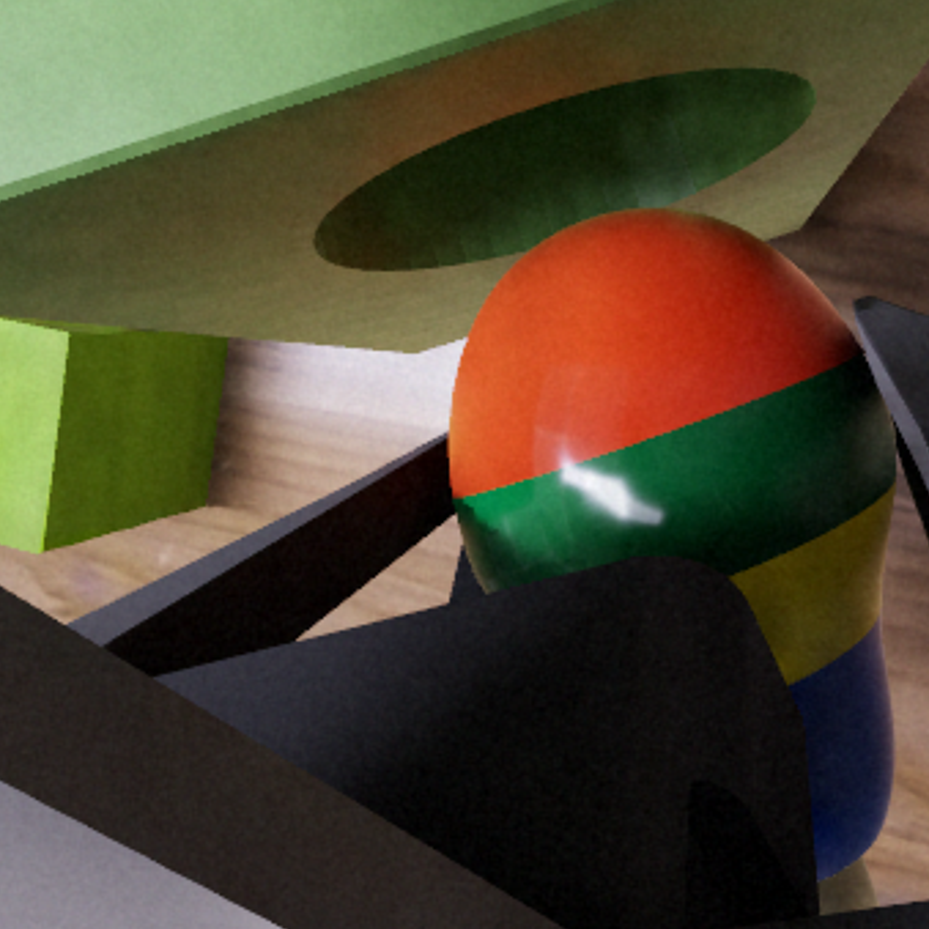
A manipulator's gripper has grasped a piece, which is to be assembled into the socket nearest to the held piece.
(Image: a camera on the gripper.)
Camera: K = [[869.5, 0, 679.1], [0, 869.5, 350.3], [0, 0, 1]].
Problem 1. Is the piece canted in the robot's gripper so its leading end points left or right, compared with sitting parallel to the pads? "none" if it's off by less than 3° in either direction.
none
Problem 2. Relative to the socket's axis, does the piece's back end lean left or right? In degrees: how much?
1° right
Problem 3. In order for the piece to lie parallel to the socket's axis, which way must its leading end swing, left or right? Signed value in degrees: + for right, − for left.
1
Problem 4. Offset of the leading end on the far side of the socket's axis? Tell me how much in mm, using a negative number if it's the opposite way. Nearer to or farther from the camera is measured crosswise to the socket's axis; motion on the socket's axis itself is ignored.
13.0
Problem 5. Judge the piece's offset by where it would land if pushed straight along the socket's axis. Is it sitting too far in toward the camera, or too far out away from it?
Too far out away from it
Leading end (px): (592, 222)
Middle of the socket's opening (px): (574, 186)
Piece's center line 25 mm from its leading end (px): (650, 391)
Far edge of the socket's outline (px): (590, 233)
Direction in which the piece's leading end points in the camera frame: [-0.33, -0.95, 0.02]
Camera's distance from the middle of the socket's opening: 11.1 cm
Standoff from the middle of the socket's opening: 2.2 mm
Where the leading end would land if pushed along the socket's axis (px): (587, 207)
